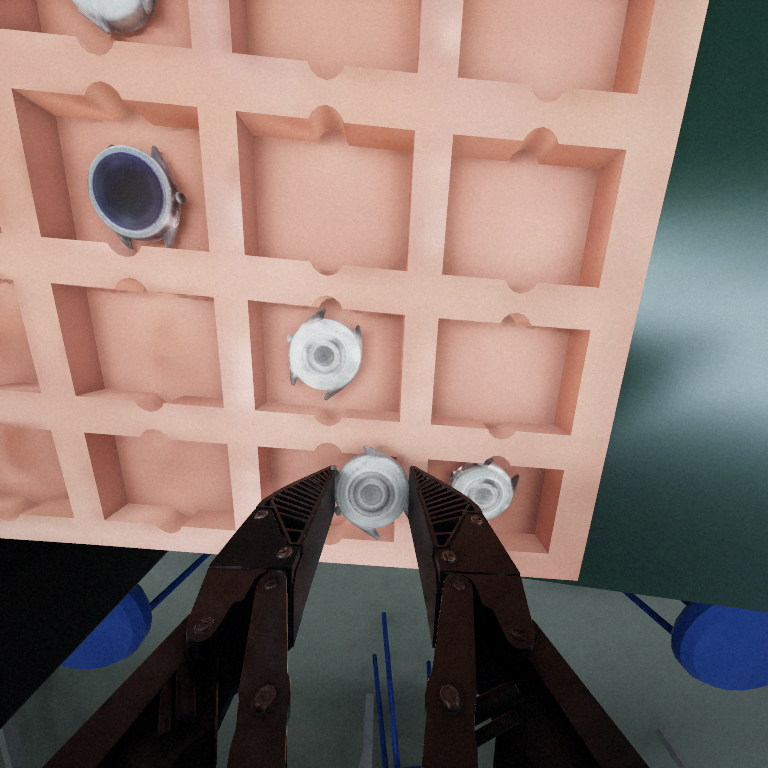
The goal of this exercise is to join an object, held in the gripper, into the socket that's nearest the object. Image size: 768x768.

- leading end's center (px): (372, 486)
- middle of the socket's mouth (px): (329, 495)
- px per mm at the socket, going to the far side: 1.4
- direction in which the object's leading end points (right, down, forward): [0.00, -0.05, 1.00]
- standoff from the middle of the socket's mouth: 8.0 mm
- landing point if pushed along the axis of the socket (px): (372, 478)
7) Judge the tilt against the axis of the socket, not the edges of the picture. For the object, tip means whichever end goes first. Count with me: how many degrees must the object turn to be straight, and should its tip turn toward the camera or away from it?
10.2 degrees, toward the camera.
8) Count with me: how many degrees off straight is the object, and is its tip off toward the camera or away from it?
10.2 degrees, away from the camera.
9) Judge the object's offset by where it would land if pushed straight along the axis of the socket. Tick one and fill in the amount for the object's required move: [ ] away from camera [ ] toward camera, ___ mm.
Away from camera, 17.7 mm
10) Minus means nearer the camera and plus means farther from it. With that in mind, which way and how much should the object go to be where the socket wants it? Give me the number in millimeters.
+17.7 mm
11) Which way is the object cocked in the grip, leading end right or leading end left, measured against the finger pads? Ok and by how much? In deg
right, 0.8 degrees
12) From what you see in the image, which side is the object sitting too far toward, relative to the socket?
The right
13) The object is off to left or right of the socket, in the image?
Right
